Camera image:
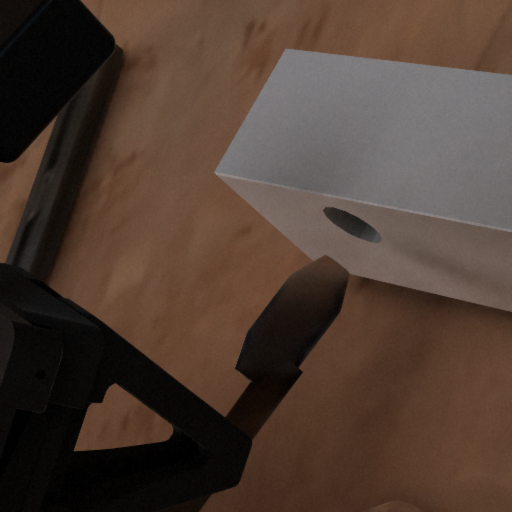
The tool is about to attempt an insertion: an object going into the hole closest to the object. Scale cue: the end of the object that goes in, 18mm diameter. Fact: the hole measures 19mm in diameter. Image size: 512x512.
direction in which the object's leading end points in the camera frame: [0.59, -0.80, 0.09]
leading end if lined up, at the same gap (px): (332, 261)
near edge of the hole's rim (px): (357, 216)
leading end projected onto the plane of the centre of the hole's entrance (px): (357, 228)
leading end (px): (337, 264)
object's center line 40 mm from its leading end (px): (253, 377)

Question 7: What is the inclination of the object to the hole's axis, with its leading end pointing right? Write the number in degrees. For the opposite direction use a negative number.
7

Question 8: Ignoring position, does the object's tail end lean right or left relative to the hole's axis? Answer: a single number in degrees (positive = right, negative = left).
-7
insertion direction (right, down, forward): [0.48, -0.84, 0.24]
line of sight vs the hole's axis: 74 degrees
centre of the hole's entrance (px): (352, 225)

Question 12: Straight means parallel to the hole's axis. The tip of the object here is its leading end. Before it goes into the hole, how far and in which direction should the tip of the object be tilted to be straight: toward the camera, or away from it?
8° away from the camera

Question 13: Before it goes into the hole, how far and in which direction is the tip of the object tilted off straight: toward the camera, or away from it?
8° toward the camera
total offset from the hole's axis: 1.6 mm
